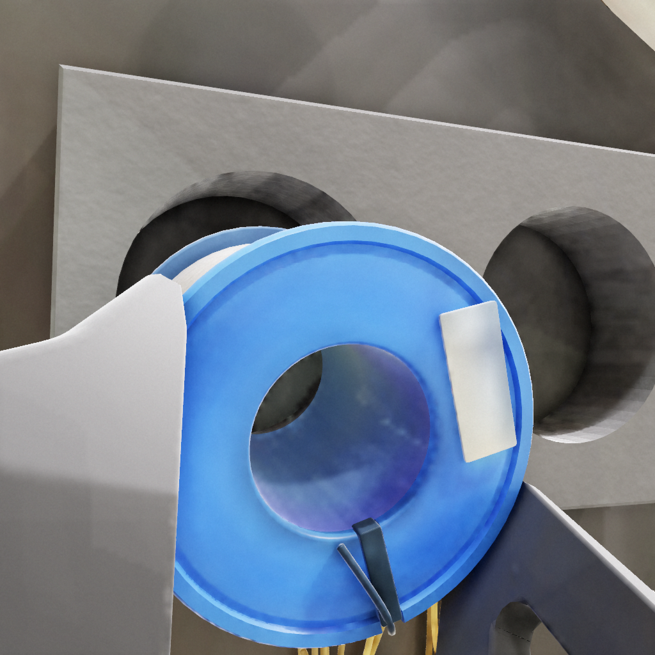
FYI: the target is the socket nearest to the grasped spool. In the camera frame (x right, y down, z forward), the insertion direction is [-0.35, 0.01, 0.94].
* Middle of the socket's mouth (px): (262, 312)
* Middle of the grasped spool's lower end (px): (259, 369)
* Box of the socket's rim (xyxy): [115, 170, 390, 453]
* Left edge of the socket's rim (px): (114, 310)
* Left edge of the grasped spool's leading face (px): (111, 371)
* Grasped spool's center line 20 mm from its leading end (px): (293, 397)
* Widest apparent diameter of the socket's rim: 283 px
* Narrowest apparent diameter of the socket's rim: 273 px
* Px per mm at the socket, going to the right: 5.2
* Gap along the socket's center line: 0.0121 m
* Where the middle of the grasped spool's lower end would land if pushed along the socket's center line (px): (241, 366)
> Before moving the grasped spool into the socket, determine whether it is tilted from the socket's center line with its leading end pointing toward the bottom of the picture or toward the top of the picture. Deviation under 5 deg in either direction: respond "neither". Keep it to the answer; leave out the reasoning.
Up
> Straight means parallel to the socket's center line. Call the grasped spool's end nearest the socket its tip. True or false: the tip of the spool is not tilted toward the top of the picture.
False
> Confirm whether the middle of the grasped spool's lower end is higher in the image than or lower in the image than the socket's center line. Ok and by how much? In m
Lower, 0.0099 m
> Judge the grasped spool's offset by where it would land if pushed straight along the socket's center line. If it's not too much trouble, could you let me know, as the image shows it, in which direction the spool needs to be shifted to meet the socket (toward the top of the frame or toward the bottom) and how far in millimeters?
Toward the top of the frame, 9.9 mm
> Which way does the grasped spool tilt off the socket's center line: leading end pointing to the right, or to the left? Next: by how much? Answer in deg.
Right, 1.1 deg
